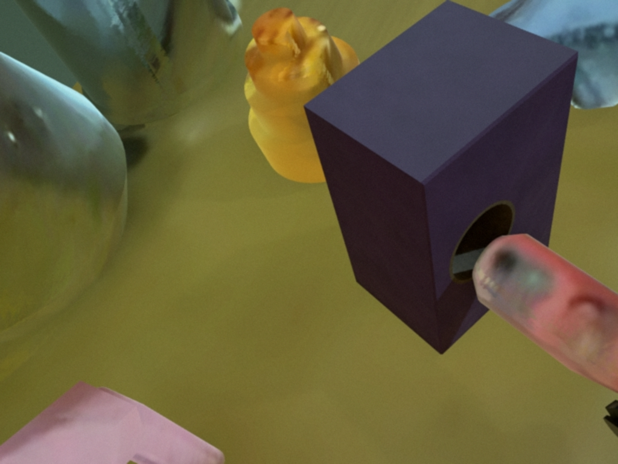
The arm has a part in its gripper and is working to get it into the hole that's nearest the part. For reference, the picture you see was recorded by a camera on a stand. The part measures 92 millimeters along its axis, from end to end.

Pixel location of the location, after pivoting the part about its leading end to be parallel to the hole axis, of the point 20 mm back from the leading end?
(553, 302)

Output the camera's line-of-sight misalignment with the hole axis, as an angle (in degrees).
68.0

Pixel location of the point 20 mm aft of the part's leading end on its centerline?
(552, 303)

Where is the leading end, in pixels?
(490, 258)

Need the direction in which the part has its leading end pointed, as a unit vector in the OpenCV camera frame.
[-0.60, -0.54, 0.58]

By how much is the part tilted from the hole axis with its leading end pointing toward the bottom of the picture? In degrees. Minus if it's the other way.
-1.2

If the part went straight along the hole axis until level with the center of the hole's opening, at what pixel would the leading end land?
(481, 252)

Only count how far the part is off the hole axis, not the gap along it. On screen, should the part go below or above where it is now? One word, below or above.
above

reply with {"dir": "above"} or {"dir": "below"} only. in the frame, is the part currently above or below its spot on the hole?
{"dir": "below"}

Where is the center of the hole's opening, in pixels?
(483, 242)

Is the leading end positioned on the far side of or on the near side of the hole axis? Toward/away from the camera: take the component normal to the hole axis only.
far side
